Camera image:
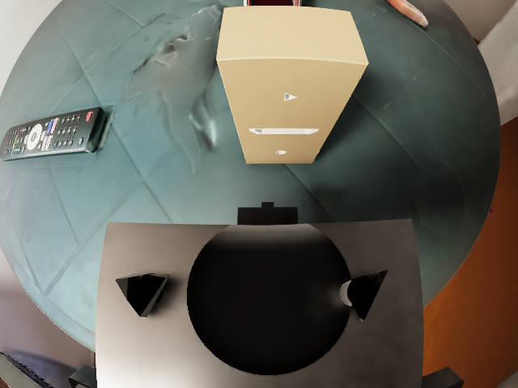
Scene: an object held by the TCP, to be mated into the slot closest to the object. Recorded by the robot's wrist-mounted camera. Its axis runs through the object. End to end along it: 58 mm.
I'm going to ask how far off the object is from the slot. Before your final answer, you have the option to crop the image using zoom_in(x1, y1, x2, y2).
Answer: zoom_in(180, 80, 330, 230)
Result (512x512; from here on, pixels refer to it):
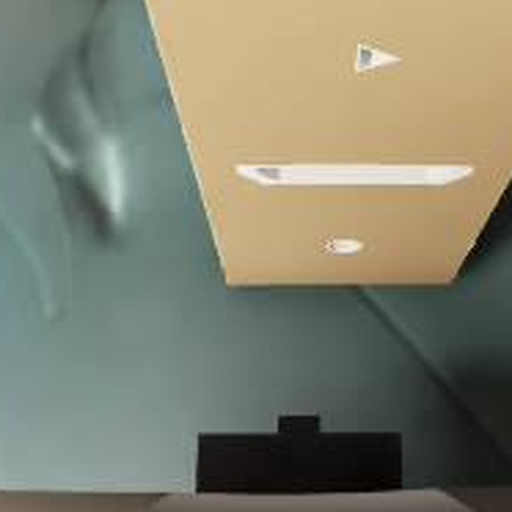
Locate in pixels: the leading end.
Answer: [299, 417]
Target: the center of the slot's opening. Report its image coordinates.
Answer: [354, 174]
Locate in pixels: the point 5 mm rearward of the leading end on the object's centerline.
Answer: [299, 451]
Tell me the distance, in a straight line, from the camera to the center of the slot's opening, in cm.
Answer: 12.6 cm
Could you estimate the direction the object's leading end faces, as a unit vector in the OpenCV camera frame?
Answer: [0.01, -0.94, 0.34]
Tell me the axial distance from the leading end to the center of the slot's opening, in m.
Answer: 0.0383 m
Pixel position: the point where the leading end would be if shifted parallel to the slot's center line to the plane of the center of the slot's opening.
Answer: [297, 173]
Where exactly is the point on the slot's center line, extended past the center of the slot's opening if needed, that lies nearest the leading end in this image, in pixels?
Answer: [361, 417]
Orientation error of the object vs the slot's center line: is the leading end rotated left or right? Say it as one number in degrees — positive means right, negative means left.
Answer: 0
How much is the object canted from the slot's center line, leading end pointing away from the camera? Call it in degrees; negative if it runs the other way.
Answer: 10
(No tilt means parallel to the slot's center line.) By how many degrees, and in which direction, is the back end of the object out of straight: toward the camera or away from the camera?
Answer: 10°, toward the camera
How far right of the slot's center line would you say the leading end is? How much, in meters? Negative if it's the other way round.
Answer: -0.0090
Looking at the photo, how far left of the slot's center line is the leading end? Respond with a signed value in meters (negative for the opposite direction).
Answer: 0.0090
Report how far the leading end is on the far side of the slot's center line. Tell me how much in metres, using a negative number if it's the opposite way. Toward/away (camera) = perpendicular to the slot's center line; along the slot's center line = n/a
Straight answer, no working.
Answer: -0.0007
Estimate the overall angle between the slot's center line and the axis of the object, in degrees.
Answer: 10°
